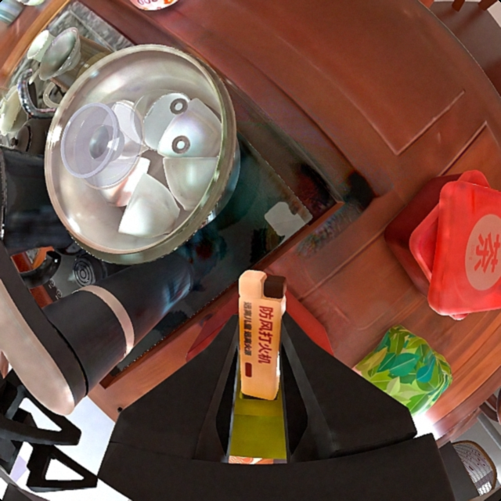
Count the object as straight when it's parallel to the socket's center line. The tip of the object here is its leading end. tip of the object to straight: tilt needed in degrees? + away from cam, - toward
-5°
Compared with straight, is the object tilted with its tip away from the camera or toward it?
It's tilted with its tip away from the camera.
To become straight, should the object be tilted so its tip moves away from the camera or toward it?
It should be tilted so its tip moves toward the camera.
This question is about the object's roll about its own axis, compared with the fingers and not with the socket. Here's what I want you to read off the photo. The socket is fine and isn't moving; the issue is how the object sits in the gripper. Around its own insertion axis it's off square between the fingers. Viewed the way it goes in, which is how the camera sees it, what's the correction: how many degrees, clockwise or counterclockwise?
17 degrees counterclockwise
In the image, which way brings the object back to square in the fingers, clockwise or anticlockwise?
anticlockwise
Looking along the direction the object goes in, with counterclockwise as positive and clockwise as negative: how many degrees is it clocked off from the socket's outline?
-12°
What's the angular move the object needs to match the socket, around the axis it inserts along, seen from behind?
12 degrees counterclockwise
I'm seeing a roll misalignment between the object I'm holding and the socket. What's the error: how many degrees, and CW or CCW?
12° CW
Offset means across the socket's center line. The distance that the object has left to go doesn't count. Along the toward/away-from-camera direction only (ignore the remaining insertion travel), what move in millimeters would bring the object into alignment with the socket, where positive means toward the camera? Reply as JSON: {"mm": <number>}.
{"mm": -2.8}
